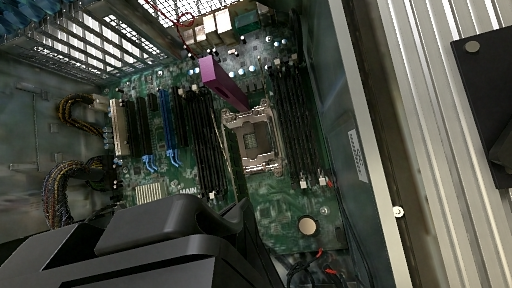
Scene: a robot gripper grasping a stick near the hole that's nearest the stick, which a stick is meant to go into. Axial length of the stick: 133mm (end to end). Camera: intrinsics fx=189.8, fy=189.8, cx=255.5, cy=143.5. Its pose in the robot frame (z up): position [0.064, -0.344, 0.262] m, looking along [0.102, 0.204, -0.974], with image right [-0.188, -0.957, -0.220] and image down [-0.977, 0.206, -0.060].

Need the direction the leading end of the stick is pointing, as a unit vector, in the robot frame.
[0.99, 0.07, -0.16]
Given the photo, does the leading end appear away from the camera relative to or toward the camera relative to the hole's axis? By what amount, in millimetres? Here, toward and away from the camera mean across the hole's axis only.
Can't tell exactly from this view: probably between 12.0 mm toward and 1.0 mm toward. A closer look or another angle would help.
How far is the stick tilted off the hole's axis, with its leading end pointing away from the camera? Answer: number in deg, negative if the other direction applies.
10
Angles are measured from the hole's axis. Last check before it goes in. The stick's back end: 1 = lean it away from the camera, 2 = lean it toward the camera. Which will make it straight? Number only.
1
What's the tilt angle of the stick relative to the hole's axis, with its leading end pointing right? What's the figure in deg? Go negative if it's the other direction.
-1
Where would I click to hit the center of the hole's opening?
(223, 93)
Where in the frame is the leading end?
(229, 129)
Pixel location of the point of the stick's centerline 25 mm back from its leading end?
(234, 156)
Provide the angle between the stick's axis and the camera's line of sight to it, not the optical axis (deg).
68°
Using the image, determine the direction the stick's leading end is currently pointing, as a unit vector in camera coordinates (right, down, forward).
[-0.22, -0.94, 0.27]
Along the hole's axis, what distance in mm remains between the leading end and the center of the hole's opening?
35.7 mm
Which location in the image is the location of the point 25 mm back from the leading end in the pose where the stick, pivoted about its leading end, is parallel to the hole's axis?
(234, 157)
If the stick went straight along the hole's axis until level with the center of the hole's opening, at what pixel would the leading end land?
(222, 90)
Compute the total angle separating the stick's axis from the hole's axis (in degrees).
10°
